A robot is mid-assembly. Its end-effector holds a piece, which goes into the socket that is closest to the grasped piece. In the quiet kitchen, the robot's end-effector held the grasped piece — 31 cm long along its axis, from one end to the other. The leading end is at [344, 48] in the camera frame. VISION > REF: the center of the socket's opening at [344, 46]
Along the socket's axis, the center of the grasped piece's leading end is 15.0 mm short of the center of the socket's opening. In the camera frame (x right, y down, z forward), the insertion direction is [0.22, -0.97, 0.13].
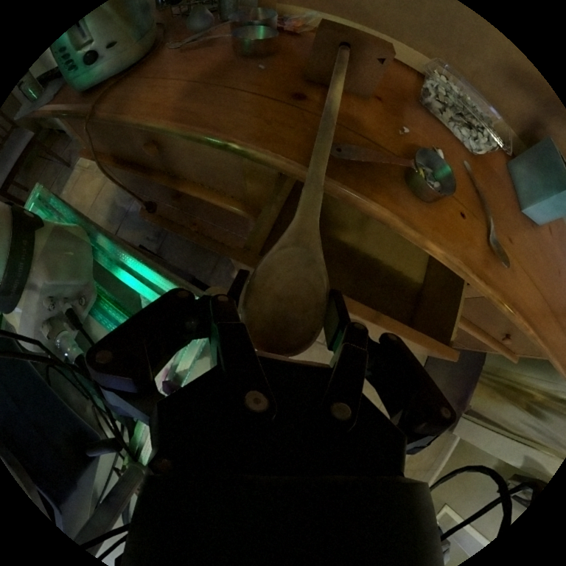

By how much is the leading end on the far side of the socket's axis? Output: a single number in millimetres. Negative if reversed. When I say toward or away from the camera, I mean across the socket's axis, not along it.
-3.0

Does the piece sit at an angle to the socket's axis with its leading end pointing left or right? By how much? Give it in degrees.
Right, 1°

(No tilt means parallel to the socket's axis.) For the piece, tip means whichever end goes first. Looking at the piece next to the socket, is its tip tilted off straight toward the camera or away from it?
Its tip is tilted off toward the camera.

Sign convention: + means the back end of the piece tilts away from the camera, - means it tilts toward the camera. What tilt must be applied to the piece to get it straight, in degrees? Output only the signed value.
-8
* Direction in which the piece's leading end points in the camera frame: [0.23, -0.97, 0.00]
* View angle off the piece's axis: 29°
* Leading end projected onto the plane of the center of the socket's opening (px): [345, 44]
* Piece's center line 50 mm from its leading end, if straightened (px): [342, 64]
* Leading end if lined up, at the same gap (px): [344, 50]
